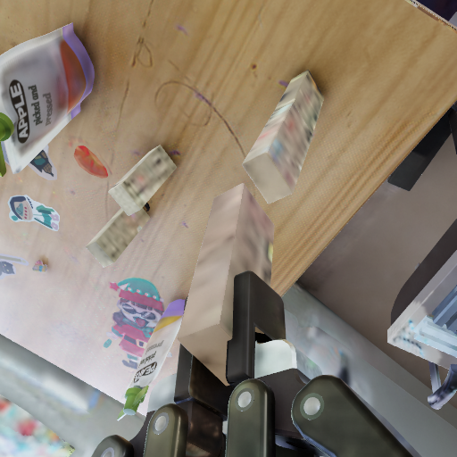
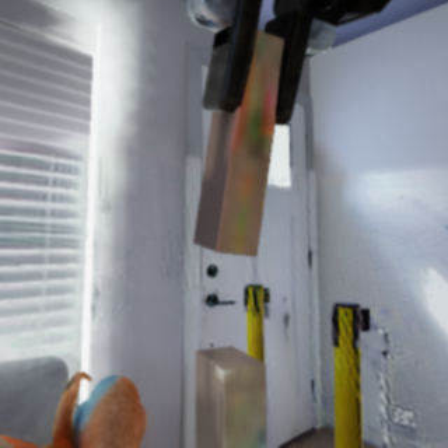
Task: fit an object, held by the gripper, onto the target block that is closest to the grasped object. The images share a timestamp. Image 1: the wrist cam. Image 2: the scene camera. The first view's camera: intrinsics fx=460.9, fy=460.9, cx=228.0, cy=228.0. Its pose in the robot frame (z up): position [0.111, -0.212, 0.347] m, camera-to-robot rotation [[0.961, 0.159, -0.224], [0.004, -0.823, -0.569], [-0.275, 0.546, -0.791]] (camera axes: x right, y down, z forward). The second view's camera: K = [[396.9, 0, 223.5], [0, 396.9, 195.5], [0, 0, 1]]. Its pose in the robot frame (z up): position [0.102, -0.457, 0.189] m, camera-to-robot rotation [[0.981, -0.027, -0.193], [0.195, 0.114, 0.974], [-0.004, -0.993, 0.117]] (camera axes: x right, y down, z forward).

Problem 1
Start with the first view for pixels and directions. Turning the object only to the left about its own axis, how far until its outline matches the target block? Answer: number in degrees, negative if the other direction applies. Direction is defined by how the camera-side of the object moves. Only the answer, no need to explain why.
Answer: +1
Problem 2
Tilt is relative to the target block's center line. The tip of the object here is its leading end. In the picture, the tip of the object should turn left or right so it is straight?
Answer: right
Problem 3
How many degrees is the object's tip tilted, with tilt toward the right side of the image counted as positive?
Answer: -9°
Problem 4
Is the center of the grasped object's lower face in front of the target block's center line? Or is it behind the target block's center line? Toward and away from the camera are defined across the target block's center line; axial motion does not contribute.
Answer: in front
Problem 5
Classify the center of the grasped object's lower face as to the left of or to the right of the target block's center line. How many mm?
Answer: left, 3.1 mm
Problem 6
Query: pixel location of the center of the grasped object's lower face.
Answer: [244, 211]
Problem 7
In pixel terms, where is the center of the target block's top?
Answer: [267, 179]
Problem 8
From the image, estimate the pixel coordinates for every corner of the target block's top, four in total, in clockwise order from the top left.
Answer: [240, 164], [266, 151], [293, 193], [268, 205]
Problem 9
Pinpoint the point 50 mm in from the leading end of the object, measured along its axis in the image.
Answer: [231, 295]
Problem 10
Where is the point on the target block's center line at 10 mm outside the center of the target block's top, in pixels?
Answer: [262, 188]
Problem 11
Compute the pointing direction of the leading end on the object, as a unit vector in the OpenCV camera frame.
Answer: [0.12, -0.59, 0.80]
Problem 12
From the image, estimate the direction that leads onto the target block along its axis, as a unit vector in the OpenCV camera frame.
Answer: [0.27, -0.55, 0.79]
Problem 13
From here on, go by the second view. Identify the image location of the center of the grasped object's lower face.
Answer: [223, 249]
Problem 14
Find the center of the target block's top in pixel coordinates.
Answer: [228, 356]
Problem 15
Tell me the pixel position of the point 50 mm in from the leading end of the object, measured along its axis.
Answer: [243, 113]
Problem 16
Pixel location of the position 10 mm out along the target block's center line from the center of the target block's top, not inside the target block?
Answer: [228, 326]
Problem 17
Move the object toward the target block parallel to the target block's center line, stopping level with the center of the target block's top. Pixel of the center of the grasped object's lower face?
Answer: [223, 353]
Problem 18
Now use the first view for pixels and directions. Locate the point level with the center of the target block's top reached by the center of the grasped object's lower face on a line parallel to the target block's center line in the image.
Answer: [262, 173]
